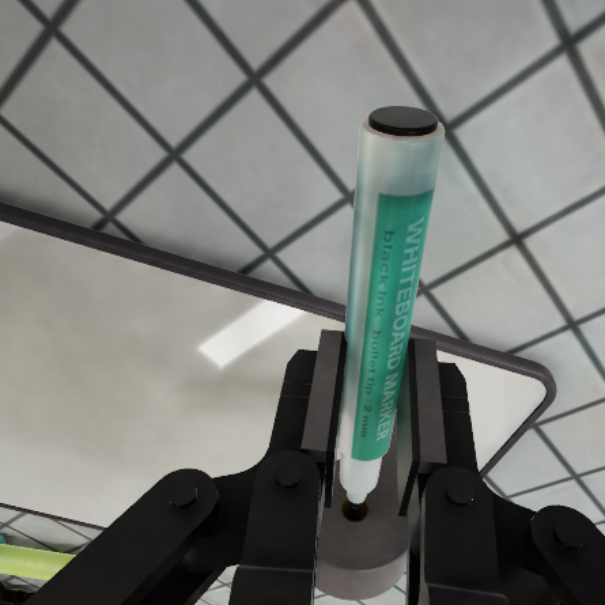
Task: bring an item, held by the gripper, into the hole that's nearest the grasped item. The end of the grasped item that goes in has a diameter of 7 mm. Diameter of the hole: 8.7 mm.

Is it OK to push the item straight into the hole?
Yes. It's lined up and straight, so push it straight in.
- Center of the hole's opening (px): [355, 509]
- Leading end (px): [354, 507]
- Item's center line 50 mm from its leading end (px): [367, 404]
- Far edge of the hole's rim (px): [356, 498]
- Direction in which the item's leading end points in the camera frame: [-0.02, 0.73, 0.68]
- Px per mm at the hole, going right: 3.0
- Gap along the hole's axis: 2.3 mm
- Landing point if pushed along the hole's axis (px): [354, 510]
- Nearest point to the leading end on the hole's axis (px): [355, 505]
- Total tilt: 0°
